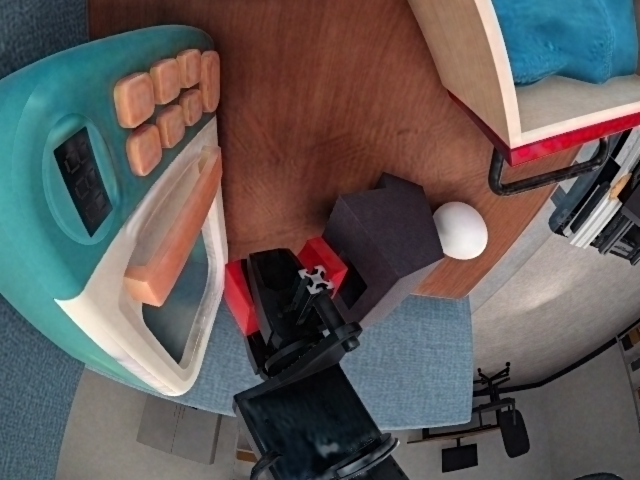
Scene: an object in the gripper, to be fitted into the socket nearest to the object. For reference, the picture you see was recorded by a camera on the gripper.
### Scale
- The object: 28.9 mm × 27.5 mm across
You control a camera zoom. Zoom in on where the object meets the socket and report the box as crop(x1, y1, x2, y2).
crop(210, 170, 410, 370)
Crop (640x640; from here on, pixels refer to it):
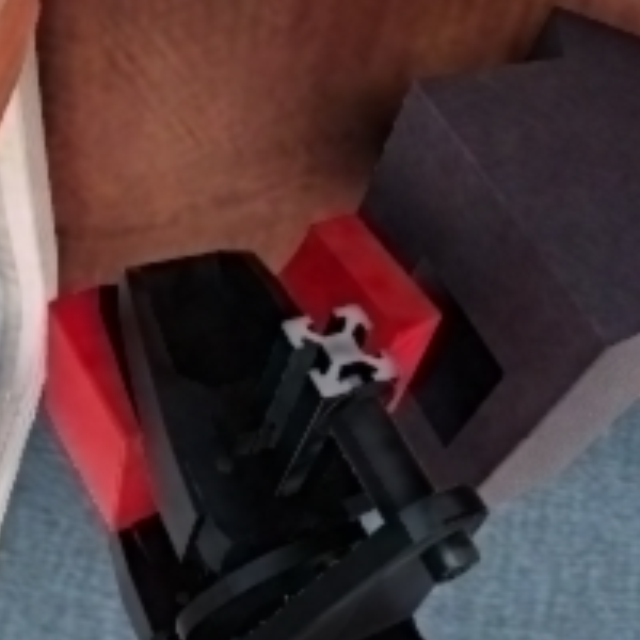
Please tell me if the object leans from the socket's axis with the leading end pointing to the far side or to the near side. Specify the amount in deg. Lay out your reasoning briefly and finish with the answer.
If it were straight, the object would be seen about 60° from end-on
It's seen about 55° from end-on
Its tail end leans 60 - 55 = 5° to the near side, so its leading end points to the far side
So: far side, 5 degrees
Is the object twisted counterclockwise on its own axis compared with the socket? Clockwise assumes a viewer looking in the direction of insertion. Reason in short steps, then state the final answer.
Across its leading end, its midline runs from (333, 263) to (418, 366)
Matched to the socket, that would run from (335, 259) to (415, 370)
So it's rolled about 6° counterclockwise
So: yes
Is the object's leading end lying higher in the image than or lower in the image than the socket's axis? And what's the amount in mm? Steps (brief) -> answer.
Leading end at (374, 313), socket at (435, 355)
Gap along the axis ≈ 10.6 mm
Pushed straight in, it lands at (419, 298)
Its miss has a component of 58.2 px toward the top of the picture
Scale that way ≈ 5.15 px/mm
Offset = 58.2 / 5.15 = 11.3 mm
So: higher, 11.3 mm
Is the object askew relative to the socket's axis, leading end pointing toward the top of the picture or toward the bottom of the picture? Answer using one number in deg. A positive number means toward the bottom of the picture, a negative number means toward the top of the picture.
-3
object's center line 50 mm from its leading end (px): (133, 402)
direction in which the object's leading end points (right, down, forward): [0.78, -0.23, 0.58]
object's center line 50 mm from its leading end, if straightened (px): (122, 392)
